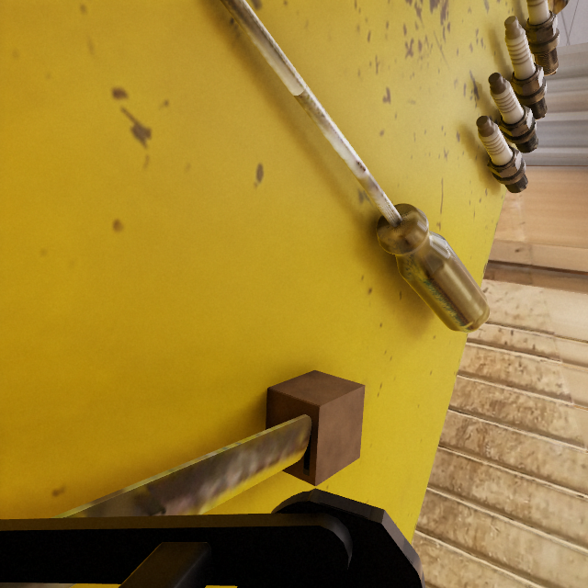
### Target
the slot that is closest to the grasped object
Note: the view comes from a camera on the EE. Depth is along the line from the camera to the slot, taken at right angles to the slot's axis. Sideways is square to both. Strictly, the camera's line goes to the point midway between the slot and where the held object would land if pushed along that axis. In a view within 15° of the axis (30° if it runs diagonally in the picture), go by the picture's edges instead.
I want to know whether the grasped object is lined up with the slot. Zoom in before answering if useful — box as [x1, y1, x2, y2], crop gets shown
[170, 340, 350, 520]
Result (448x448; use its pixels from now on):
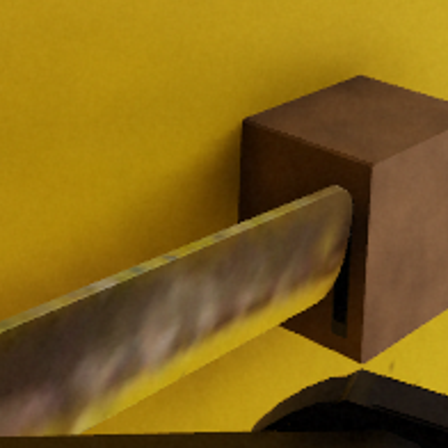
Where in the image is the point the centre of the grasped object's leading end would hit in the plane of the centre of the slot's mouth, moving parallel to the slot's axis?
(349, 232)
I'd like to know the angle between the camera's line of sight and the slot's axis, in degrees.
44°
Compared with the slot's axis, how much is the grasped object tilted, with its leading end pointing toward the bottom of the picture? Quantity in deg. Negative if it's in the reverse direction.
1
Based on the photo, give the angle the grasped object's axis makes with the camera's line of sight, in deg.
32°
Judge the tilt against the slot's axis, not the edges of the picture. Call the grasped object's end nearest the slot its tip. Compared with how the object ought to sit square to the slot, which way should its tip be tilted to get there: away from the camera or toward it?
Toward it
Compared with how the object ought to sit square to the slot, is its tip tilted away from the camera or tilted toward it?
Away from the camera
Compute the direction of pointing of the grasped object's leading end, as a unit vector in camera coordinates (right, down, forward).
[0.50, 0.00, 0.86]
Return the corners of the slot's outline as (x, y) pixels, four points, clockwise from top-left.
(338, 207), (351, 212), (345, 325), (332, 319)
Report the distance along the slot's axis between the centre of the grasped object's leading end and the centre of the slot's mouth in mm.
1 mm
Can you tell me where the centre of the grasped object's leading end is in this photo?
(344, 234)
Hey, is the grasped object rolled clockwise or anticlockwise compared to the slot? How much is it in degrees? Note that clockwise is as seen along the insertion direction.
clockwise, 4°
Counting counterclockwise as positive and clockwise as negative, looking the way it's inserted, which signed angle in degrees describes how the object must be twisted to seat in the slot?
4°
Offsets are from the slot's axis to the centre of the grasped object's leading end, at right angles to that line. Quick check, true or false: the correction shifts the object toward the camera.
False
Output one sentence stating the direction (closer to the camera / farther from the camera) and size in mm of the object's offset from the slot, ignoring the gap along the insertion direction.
The object is 4 mm closer to the camera.
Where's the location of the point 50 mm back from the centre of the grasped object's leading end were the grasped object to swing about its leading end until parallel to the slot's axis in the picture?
(87, 368)
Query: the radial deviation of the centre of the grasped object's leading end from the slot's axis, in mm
6 mm
